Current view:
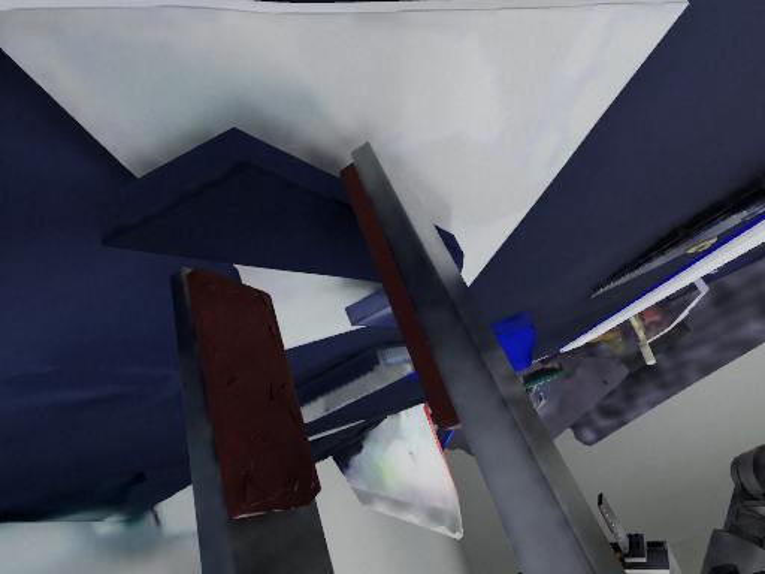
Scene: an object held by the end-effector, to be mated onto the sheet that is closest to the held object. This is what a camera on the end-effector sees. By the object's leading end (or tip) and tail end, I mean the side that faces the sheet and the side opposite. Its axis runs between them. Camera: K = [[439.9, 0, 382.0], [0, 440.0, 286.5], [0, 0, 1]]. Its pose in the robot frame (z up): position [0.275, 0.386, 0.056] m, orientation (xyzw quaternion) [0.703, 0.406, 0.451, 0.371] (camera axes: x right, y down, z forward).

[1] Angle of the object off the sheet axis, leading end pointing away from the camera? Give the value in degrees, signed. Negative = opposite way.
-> -1
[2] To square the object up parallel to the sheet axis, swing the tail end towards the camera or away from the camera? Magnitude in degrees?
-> Towards, 1 deg
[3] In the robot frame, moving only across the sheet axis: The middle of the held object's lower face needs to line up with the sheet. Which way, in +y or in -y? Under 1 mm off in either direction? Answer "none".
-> none
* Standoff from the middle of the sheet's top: 7.9 mm
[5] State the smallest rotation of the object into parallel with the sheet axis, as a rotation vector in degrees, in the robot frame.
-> [3, -2, 0]
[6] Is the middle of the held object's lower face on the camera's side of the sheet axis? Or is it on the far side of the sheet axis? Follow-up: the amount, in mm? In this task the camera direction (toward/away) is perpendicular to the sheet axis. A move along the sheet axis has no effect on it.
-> Camera's side, 8.0 mm
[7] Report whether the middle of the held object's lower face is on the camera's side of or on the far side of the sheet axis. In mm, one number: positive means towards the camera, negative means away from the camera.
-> +8.0
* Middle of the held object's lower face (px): (383, 264)
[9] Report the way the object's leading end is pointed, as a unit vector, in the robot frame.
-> [-0.03, -0.05, -1.00]
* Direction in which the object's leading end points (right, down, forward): [-0.39, -0.87, 0.30]
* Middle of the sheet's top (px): (379, 250)
